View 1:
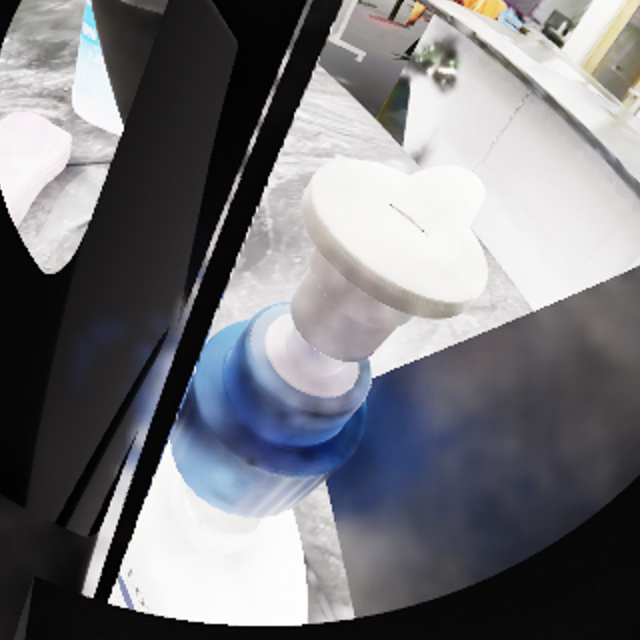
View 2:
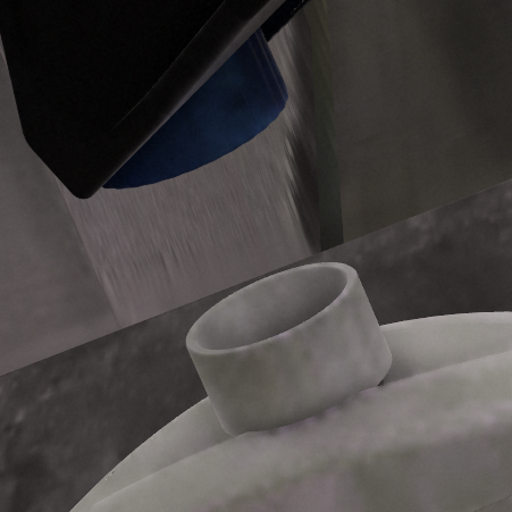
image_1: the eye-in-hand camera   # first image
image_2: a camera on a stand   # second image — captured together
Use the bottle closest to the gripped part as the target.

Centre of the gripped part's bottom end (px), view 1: (246, 445)
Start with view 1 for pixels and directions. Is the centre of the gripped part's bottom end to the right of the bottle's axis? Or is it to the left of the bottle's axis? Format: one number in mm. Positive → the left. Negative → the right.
6.1
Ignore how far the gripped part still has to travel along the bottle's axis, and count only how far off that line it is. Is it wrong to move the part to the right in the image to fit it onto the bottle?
No
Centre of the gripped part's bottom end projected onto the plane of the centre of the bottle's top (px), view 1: (208, 497)
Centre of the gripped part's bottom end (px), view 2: (190, 138)
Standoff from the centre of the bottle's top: 29.7 mm
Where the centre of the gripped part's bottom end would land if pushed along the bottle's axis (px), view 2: (270, 324)
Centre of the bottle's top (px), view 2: (270, 307)
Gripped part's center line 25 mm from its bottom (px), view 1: (296, 375)
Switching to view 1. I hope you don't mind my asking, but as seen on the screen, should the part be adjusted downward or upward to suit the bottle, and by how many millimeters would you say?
Upward, 2.7 mm
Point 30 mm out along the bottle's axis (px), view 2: (189, 120)
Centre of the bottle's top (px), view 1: (232, 489)
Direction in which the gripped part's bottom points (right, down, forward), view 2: [0.39, 0.85, 0.36]
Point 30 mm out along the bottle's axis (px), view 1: (276, 436)
